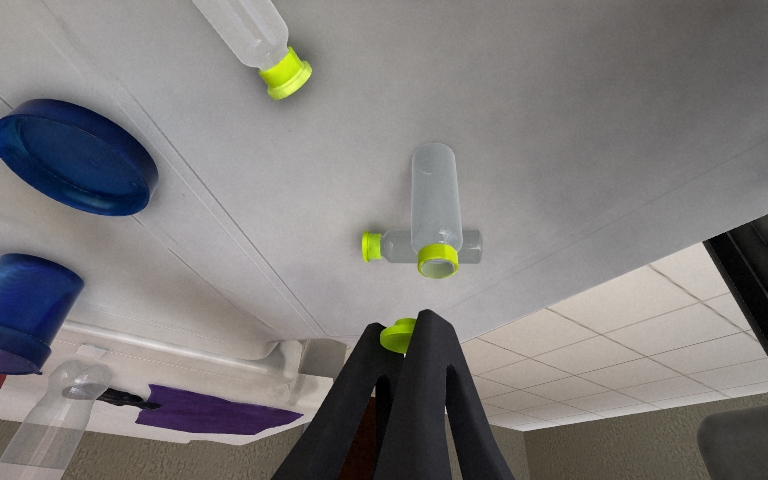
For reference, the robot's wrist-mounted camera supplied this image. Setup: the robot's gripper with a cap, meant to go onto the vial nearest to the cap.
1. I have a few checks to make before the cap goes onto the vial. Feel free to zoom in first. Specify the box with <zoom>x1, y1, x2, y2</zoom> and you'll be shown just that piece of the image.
<zoom>330, 230, 480, 380</zoom>
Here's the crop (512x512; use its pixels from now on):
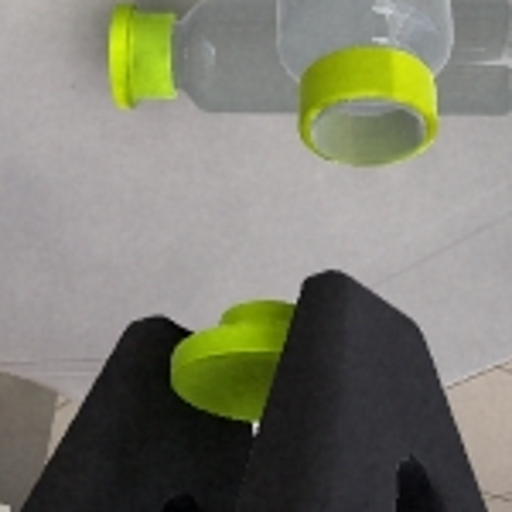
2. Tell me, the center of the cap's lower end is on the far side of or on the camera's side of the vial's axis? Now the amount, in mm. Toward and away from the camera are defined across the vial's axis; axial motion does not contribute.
Camera's side, 3 mm
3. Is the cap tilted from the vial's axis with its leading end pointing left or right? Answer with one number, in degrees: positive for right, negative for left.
1
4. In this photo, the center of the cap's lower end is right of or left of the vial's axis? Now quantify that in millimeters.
Left, 9 mm
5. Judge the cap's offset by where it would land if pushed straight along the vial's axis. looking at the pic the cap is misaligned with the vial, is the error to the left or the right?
to the left
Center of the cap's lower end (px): [273, 321]
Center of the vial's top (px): [367, 132]
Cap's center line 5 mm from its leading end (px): [271, 374]
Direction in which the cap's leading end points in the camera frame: [0.08, -0.81, 0.59]
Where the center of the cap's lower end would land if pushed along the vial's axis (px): [277, 115]
